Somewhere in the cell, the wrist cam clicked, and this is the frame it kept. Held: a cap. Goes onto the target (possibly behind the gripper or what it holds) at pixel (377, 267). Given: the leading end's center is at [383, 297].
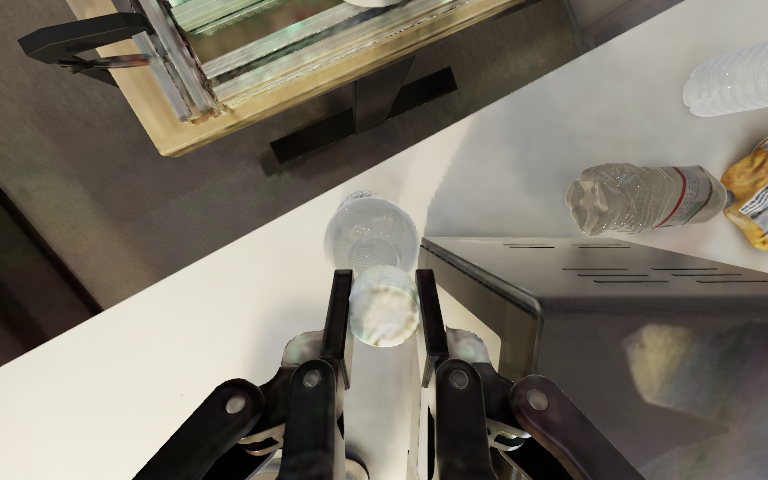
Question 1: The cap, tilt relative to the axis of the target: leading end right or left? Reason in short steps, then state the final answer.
Leading end at [383, 297]
10 mm back along its center line: [384, 310]
If it were straight, that would be at [386, 307]
The difference has a component of 3.1 px left
At about 2.79 px/mm, that's 3.1 / 2.79 = 1.1 mm
Its tail end leans asin(1.1 / 10) = 6° that way, so its leading end points right
Final answer: Right
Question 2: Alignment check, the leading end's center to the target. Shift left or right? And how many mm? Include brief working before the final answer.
Leading end at [383, 297], target at [377, 267]
Gap along the axis ≈ 33.9 mm
Pushed straight on, it lands at [377, 271]
Its miss has a component of 1.0 px left
Scale that way ≈ 2.0 px/mm
Offset = 1.0 / 2.0 = 0.5 mm
Final answer: Right, 0.5 mm
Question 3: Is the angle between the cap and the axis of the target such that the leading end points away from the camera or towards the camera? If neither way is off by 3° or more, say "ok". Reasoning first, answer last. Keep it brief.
Leading end at [383, 297]
10 mm back along its center line: [384, 310]
If it were straight, that would be at [386, 307]
The difference has a component of 2.2 px away from the camera
At about 2.58 px/mm, that's 2.2 / 2.58 = 0.9 mm
Its tail end leans asin(0.9 / 10) = 5° that way, so its leading end points towards the camera
Final answer: Towards
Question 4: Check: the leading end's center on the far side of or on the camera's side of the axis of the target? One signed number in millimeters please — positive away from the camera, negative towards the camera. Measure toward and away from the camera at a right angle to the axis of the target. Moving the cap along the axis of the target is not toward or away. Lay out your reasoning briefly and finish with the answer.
Leading end at [383, 297], target at [377, 267]
Gap along the axis ≈ 33.9 mm
Pushed straight on, it lands at [377, 271]
Its miss has a component of 3.7 px away from the camera
Scale that way ≈ 1.91 px/mm
Offset = 3.7 / 1.91 = 1.9 mm
Final answer: 1.9
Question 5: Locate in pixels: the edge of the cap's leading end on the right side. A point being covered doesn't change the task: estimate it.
[417, 289]
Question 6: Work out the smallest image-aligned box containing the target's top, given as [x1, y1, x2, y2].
[352, 243, 400, 290]
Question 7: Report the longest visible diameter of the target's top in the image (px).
48 px
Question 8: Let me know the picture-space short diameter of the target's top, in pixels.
46 px
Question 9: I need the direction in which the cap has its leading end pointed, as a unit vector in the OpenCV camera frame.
[-0.01, -0.30, 0.95]
